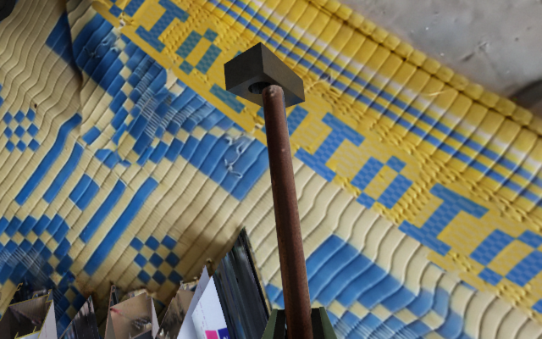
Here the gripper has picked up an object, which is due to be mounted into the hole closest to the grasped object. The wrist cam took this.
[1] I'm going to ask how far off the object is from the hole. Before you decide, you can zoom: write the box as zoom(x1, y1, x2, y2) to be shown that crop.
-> zoom(210, 10, 340, 140)
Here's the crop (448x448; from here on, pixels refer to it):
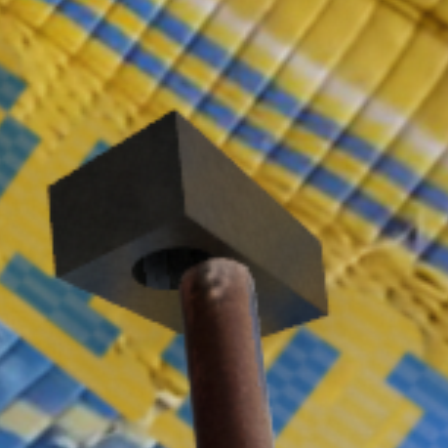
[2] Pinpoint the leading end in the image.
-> [215, 279]
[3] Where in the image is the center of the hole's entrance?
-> [175, 269]
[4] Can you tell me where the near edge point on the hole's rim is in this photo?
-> [171, 247]
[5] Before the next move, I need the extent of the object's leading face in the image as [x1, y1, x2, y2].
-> [179, 257, 250, 299]
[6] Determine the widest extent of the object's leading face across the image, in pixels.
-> 72
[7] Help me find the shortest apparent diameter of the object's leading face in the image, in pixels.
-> 41
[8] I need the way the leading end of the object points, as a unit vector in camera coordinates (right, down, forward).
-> [-0.11, -0.98, 0.18]
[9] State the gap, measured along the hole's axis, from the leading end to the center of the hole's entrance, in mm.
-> 5
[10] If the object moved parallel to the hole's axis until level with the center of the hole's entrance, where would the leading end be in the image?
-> [213, 262]
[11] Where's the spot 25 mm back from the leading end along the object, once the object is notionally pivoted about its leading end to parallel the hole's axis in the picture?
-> [223, 362]
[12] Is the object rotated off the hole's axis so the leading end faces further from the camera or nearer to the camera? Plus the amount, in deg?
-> 6 deg further
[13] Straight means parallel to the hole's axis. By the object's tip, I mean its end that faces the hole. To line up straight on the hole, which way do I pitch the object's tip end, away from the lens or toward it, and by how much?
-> Toward the lens, 6°
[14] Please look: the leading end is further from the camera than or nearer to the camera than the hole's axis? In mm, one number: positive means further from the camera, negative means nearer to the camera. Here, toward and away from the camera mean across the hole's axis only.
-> -2
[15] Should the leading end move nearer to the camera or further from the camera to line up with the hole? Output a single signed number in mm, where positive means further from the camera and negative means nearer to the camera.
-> 2
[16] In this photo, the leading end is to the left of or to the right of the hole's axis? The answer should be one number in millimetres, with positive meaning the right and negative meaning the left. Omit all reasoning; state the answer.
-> 11
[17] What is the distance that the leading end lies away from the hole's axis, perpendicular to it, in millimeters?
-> 12
